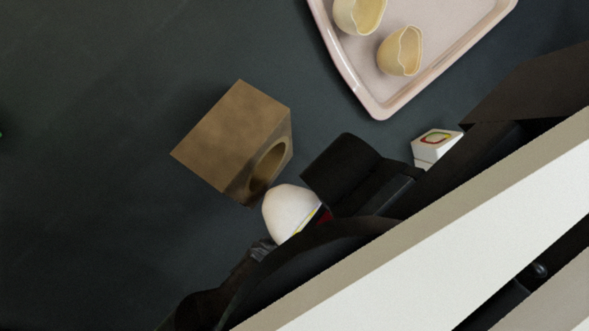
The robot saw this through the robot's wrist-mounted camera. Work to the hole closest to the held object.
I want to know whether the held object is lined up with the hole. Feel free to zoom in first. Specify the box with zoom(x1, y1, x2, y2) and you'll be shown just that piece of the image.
zoom(190, 100, 340, 250)
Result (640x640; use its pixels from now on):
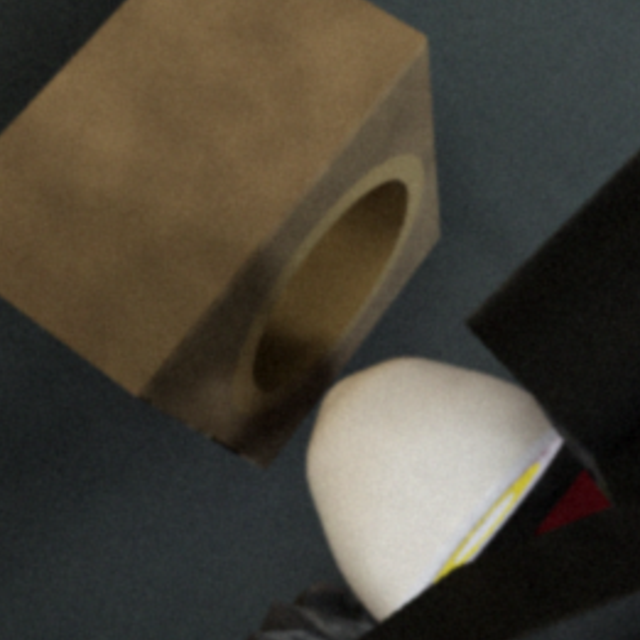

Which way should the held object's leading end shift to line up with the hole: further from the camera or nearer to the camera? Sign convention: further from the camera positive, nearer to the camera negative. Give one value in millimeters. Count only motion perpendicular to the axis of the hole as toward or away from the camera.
+0.4

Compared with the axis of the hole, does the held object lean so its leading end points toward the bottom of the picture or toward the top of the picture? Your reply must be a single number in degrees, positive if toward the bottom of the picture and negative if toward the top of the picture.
-6

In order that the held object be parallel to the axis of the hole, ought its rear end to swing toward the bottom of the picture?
no

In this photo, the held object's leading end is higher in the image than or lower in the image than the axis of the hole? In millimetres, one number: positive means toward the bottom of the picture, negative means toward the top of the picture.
+13.5

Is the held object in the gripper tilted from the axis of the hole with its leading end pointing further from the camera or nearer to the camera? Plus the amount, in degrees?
5° further

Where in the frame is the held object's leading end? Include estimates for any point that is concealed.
(332, 390)

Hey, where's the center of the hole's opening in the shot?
(335, 287)

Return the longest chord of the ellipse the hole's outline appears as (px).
252

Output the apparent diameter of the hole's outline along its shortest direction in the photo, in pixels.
73

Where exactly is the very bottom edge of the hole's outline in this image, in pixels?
(261, 392)

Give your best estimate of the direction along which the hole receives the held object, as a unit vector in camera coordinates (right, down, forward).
[-0.82, -0.54, 0.19]

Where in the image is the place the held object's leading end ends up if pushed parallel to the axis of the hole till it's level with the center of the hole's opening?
(285, 357)

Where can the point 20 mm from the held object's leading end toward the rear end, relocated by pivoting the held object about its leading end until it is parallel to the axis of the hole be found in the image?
(437, 464)
